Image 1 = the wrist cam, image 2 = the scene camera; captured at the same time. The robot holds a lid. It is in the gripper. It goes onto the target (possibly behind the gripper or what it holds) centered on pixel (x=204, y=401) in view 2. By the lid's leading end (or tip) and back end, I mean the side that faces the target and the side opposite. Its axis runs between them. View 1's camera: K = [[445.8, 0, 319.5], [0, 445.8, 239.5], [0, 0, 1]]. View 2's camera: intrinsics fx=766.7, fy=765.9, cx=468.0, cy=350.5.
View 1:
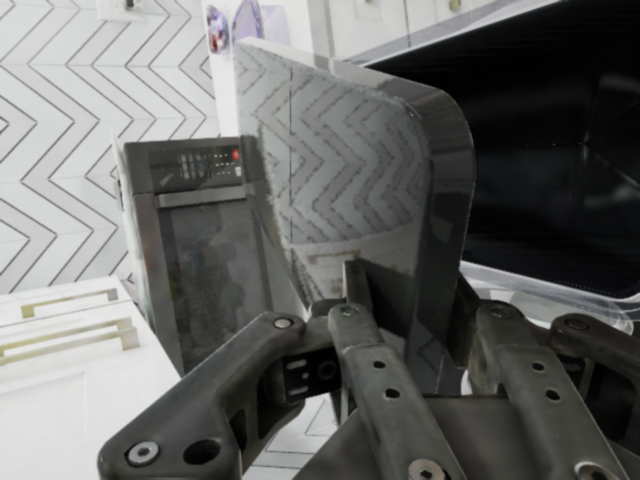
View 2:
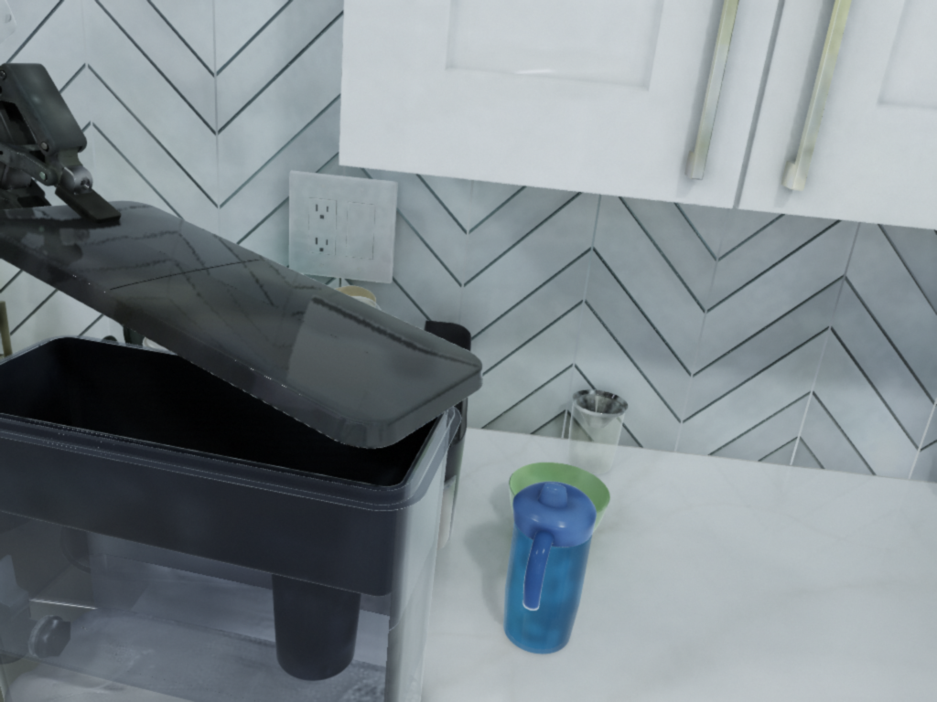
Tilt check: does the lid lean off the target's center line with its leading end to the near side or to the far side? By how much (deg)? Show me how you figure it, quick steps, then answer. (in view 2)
If it were straight, the lid would be seen about 71° from end-on
It's seen about 67° from end-on
Its back end leans 71 - 67 = 4° to the near side, so its leading end points to the far side
Answer: far side, 4 deg

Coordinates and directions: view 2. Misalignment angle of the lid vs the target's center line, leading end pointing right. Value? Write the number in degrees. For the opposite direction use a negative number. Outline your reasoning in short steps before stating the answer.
Leading end at (226, 307)
10 mm back along its center line: (228, 291)
If it were straight, that would be at (225, 290)
The difference has a component of 2.7 px right
At about 1.79 px/mm, that's 2.7 / 1.79 = 1.5 mm
Its back end leans asin(1.5 / 10) = 9° that way, so its leading end points left
Answer: -9

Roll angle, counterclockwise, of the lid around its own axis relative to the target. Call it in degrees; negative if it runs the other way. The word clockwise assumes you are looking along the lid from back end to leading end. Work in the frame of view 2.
-16

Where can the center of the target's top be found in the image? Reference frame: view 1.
(398, 154)

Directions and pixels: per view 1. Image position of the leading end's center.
(302, 173)

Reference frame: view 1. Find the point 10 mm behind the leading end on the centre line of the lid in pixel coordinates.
(285, 174)

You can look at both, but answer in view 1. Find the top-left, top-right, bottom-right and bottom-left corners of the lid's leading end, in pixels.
(245, 34), (492, 101), (423, 472), (254, 190)

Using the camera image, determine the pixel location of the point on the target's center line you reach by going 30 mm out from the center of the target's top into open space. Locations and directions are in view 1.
(357, 158)

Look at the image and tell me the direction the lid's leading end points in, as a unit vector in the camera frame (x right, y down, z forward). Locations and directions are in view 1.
[0.94, -0.14, 0.30]

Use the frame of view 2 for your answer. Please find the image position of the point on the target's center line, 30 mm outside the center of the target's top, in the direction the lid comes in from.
(202, 355)

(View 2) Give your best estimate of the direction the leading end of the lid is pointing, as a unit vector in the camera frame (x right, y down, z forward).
[-0.26, 0.89, 0.38]

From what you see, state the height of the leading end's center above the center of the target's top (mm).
60.9 mm

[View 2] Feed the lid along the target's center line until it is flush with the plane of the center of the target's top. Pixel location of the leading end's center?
(228, 400)

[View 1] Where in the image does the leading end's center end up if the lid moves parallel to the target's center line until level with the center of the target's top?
(386, 164)
